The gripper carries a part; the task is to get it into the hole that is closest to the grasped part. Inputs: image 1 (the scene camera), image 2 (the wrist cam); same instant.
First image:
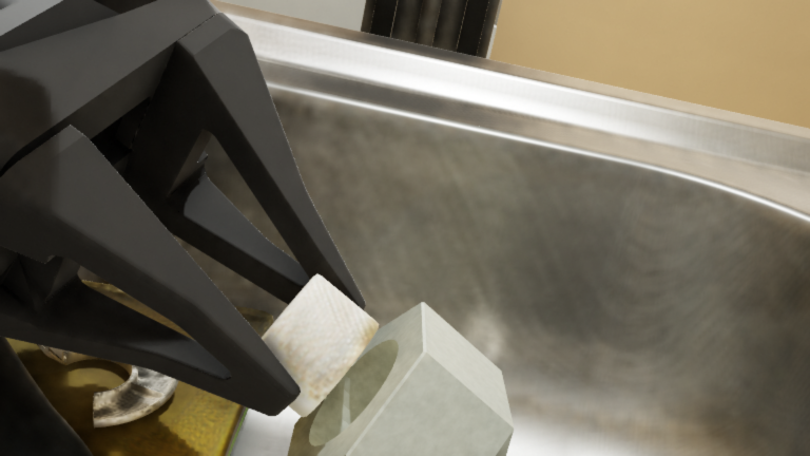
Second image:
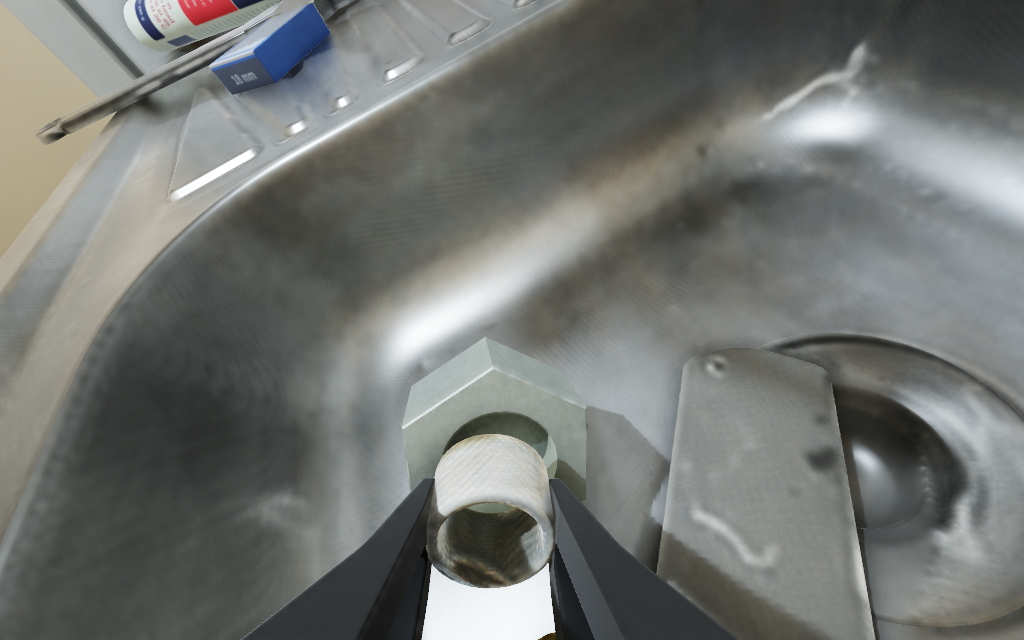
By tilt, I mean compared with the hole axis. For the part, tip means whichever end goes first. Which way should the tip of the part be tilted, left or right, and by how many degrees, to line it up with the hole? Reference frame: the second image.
Left, 7 degrees

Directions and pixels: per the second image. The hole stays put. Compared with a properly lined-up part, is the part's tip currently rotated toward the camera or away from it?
The tip is rotated 9° toward the camera.

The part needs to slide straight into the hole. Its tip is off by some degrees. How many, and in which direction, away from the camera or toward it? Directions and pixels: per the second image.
9 degrees, toward the camera.

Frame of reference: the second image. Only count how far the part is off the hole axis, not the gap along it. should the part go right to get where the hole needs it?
yes

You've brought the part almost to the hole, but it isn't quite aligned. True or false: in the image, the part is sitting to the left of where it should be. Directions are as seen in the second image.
True
